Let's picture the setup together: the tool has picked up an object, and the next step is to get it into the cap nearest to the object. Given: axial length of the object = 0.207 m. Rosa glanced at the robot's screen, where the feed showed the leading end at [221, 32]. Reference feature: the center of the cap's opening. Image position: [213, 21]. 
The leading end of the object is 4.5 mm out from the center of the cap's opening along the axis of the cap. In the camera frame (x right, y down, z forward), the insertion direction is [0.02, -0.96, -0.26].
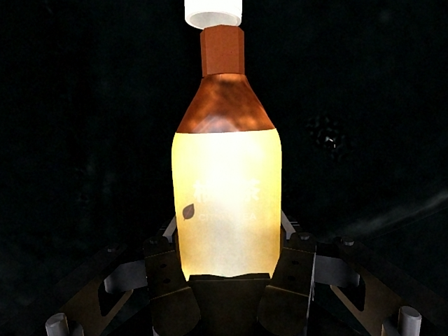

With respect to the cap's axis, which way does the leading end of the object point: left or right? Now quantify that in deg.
Left, 3.5°
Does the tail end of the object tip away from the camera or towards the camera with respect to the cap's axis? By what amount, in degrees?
Towards, 1.2°
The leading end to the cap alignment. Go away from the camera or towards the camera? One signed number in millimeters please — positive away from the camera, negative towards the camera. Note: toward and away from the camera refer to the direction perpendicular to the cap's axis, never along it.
-1.8
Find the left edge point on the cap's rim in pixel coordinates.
[189, 20]
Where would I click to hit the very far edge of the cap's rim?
[213, 29]
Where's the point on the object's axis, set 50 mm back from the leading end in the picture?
[225, 127]
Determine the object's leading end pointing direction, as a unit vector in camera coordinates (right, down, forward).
[-0.04, -0.97, -0.25]
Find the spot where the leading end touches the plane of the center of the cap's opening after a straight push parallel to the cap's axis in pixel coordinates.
[222, 23]
